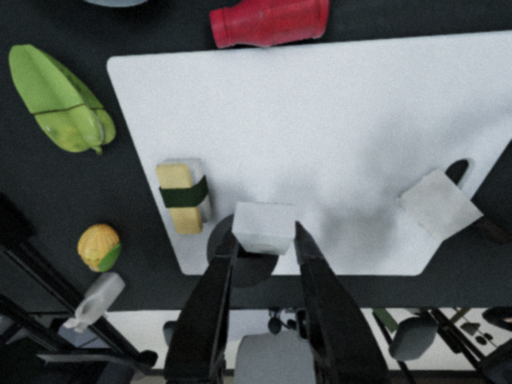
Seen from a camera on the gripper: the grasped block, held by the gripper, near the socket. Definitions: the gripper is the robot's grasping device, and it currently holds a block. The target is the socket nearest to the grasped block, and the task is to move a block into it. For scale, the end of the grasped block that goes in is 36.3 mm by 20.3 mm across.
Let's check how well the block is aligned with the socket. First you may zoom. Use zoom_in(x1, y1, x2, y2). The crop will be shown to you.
zoom_in(200, 180, 340, 320)
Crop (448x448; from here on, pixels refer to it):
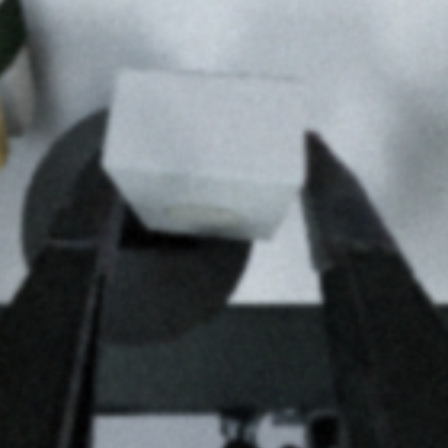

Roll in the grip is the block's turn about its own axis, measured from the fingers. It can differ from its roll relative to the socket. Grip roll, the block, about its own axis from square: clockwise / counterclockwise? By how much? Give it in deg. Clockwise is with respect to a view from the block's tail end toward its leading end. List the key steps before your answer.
Across its leading end, its midline runs from (150, 194) to (272, 206)
Square in the fingers, that would run from (149, 200) to (272, 200)
So it's rolled about 6° clockwise
Answer: 6 degrees clockwise

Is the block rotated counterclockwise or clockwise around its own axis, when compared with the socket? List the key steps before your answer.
Across its leading end, its midline runs from (150, 194) to (272, 206)
Matched to the socket, that would run from (149, 200) to (272, 200)
So it's rolled about 6° clockwise
Answer: Clockwise

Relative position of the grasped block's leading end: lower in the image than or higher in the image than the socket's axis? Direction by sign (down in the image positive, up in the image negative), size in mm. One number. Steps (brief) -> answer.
Leading end at (210, 200), socket at (137, 210)
Gap along the axis ≈ 7.1 mm
Pushed straight in, it lands at (210, 205)
Its miss has a component of 4.2 px up in the image
Scale that way ≈ 3.33 px/mm
Offset = 4.2 / 3.33 = 1.3 mm
Answer: -1.3

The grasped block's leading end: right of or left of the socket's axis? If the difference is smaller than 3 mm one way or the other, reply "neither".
Right

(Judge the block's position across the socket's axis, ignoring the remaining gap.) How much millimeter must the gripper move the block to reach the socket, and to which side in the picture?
22.9 mm to the left

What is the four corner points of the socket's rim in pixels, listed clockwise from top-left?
(79, 175), (198, 174), (198, 248), (72, 248)

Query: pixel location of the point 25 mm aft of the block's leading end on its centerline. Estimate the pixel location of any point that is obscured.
(209, 179)

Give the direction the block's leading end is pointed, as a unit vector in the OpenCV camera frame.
[0.07, 0.48, 0.88]
